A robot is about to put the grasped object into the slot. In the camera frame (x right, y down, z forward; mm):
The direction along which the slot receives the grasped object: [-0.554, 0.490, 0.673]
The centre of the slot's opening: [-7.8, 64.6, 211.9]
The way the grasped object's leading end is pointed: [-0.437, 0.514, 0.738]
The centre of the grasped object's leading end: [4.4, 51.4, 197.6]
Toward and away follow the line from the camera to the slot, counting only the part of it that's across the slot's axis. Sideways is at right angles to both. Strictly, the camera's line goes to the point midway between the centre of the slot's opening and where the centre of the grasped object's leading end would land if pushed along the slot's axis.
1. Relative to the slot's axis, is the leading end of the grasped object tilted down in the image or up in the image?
Down
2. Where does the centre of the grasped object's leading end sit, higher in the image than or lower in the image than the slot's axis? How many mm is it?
Higher, 2 mm
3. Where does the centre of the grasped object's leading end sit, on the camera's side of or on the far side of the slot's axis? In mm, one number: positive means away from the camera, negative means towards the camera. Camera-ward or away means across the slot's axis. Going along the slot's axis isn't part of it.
1
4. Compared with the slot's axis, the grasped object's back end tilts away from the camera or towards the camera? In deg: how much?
Towards, 7°
